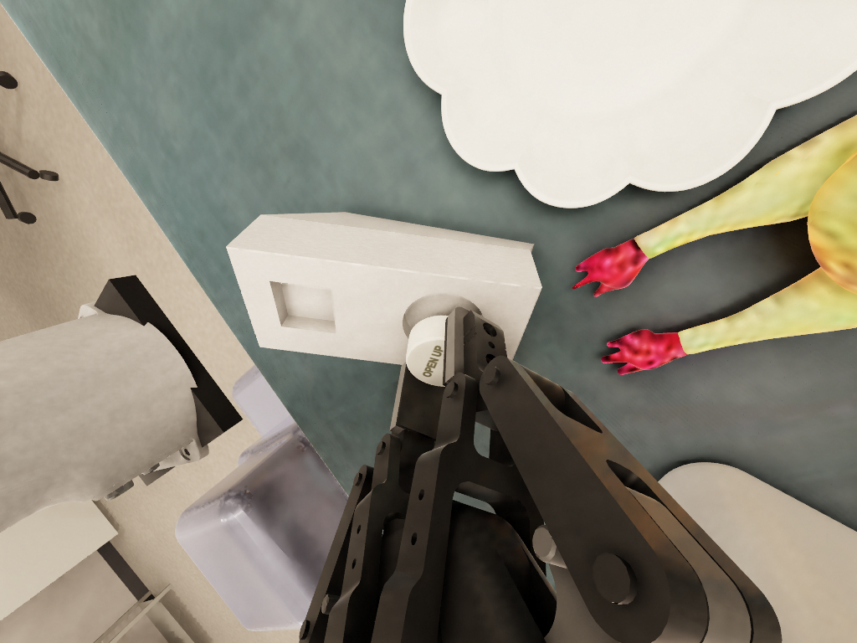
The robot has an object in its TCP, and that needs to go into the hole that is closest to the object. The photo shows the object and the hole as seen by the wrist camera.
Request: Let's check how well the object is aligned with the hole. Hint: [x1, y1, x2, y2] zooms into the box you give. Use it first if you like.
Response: [370, 240, 530, 400]
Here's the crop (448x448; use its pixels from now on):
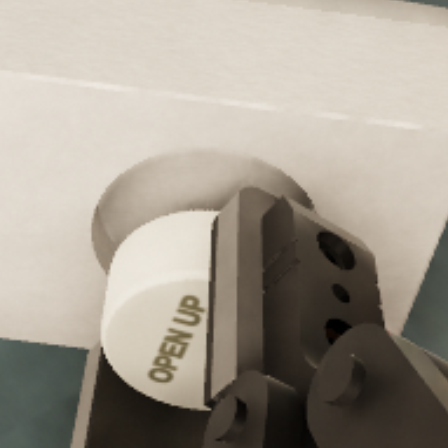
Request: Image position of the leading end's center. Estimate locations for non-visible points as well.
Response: (206,284)
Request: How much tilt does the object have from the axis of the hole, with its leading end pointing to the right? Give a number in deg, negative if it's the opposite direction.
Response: 1
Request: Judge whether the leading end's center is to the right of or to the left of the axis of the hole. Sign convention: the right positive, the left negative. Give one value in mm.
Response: 0.5
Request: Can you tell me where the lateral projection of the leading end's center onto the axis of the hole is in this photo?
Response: (204,255)
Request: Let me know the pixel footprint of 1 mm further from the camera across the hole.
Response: 4.6
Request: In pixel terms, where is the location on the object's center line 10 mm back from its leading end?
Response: (202,329)
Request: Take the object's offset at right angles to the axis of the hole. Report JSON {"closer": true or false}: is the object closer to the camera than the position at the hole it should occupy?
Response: {"closer": false}
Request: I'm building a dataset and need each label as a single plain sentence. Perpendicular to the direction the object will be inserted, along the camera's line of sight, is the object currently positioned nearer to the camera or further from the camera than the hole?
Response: It is positioned further from the camera.
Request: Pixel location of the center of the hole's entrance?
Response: (205,241)
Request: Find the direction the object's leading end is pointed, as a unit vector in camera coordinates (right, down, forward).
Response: [0.09, -0.66, 0.75]
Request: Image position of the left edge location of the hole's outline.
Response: (91,234)
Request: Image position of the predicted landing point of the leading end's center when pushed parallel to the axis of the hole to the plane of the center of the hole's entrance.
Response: (207,269)
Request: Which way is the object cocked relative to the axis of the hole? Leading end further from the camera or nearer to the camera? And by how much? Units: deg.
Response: 0°
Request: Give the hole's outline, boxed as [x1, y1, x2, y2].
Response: [91, 148, 321, 320]
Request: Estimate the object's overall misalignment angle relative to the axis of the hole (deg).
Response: 1
